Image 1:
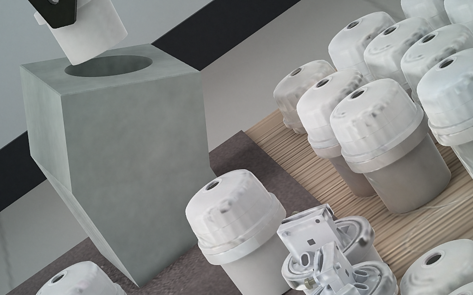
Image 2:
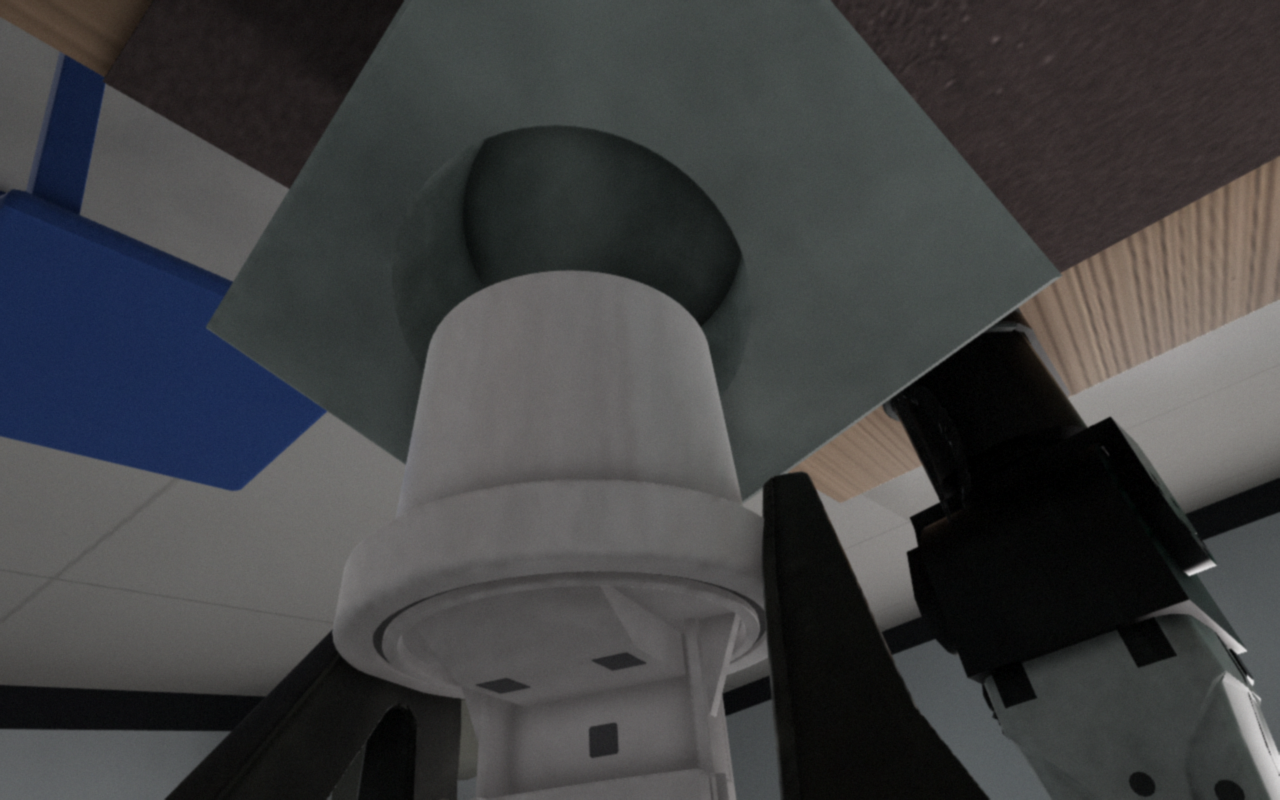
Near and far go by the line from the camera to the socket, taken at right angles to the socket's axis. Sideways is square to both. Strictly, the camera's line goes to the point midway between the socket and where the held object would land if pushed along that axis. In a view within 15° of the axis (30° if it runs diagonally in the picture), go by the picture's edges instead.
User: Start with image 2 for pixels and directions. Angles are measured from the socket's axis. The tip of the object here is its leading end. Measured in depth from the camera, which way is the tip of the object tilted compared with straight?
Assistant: Toward the camera
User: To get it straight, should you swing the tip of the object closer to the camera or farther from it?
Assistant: farther
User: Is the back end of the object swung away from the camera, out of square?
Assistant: Yes
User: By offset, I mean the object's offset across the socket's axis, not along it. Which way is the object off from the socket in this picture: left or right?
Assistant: right
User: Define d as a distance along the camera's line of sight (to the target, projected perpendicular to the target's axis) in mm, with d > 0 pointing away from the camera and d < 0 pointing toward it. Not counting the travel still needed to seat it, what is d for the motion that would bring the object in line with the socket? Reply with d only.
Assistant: -3
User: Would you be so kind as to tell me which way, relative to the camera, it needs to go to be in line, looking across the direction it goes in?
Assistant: Toward the camera
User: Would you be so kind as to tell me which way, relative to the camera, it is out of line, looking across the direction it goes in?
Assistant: Away from the camera
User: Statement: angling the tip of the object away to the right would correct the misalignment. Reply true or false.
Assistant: true
